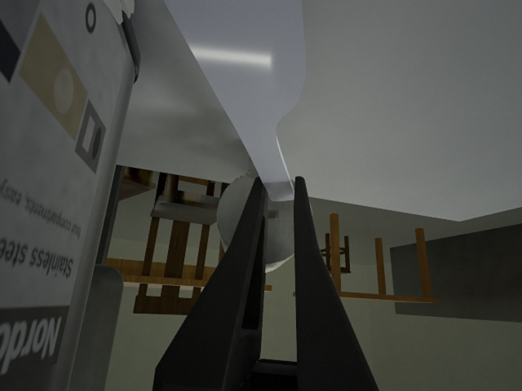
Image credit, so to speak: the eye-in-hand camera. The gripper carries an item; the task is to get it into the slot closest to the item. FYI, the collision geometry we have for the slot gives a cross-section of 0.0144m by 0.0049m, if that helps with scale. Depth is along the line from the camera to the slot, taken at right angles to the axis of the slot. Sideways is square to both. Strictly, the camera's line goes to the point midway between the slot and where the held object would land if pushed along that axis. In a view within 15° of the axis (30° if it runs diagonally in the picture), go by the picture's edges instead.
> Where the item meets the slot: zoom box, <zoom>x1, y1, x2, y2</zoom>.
<zoom>230, 130, 340, 240</zoom>
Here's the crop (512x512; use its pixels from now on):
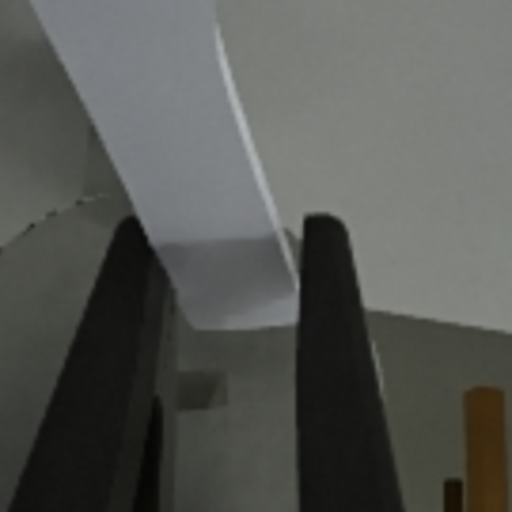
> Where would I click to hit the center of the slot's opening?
[163, 392]
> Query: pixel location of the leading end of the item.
[249, 321]
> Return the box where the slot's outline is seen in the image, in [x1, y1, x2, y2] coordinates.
[99, 368, 227, 413]
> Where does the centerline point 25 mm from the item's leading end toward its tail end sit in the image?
[232, 260]
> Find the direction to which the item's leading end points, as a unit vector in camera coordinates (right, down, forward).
[0.13, 0.23, 0.96]
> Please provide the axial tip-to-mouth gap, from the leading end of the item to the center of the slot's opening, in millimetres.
7.6 mm
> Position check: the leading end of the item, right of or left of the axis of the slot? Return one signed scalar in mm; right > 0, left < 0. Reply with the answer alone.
5.8
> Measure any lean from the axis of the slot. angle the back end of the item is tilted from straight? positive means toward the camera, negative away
+9°
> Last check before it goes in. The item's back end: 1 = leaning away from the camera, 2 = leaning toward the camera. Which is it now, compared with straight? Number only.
2
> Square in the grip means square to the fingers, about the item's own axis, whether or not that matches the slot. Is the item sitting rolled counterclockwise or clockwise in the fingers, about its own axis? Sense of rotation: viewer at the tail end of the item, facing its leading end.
Counterclockwise
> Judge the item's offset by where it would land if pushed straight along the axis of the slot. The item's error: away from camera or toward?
Away from the camera.
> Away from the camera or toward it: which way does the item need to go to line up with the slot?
toward
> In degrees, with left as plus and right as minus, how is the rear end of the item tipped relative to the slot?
+9°
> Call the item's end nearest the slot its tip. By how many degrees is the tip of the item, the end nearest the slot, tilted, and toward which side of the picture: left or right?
9° to the right
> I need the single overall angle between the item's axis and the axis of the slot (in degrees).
13°
